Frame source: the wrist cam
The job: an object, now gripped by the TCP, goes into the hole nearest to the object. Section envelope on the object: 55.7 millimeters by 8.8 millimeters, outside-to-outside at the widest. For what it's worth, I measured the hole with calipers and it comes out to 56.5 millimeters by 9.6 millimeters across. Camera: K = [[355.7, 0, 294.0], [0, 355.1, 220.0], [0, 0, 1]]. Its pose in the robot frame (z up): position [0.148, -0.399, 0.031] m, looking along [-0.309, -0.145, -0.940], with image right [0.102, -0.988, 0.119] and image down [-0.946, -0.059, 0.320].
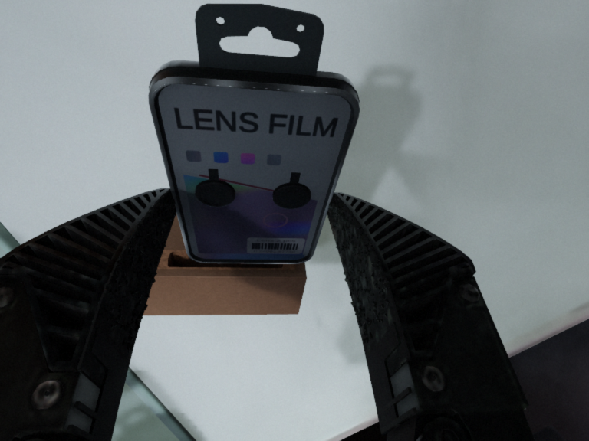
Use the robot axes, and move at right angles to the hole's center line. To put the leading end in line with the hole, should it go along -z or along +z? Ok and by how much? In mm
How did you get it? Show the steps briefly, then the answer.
Move right ≈ -11.4 mm, along [0.04, -1.00, -0.02]
Move to the far side ≈ 9.0 mm, along [0.44, 0.04, -0.90]
z: -11.4 × -0.02 + 9.0 × -0.9 = -7.9 mm
=> 7.9 mm -z

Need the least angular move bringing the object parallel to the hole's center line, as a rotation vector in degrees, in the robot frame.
[0, 10, 0]

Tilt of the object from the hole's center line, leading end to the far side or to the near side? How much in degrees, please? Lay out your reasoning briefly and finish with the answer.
Leading end at (251, 256)
50 mm back along its center line: (254, 185)
If it were straight, that would be at (255, 168)
The difference has a component of 15.4 px to the near side
At about 1.75 px/mm, that's 15.4 / 1.75 = 8.8 mm
Its tail end leans asin(8.8 / 50) = 10° that way, so its leading end points to the far side
=> 10° to the far side

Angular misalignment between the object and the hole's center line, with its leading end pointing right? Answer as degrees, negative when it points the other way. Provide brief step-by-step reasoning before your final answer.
Leading end at (251, 256)
50 mm back along its center line: (254, 185)
If it were straight, that would be at (255, 168)
The difference has a component of 1.5 px left
At about 2.85 px/mm, that's 1.5 / 2.85 = 0.5 mm
Its tail end leans asin(0.5 / 50) = 1° that way, so its leading end points right
=> +1

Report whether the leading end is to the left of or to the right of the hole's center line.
Right

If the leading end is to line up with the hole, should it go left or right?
Left

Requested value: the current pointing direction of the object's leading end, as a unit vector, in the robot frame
[-0.81, -0.03, -0.59]

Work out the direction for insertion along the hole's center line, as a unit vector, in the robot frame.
[-0.90, -0.03, -0.44]

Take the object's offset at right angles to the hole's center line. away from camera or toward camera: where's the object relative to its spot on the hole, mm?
toward camera, 9.0 mm

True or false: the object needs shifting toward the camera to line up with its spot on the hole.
False
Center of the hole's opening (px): (226, 259)
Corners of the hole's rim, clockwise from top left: (169, 251), (282, 253), (283, 268), (166, 266)
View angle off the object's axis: 29°
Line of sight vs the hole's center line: 39°

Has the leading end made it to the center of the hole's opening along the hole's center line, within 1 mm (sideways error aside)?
No
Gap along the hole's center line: 13.3 mm
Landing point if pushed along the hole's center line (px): (250, 274)
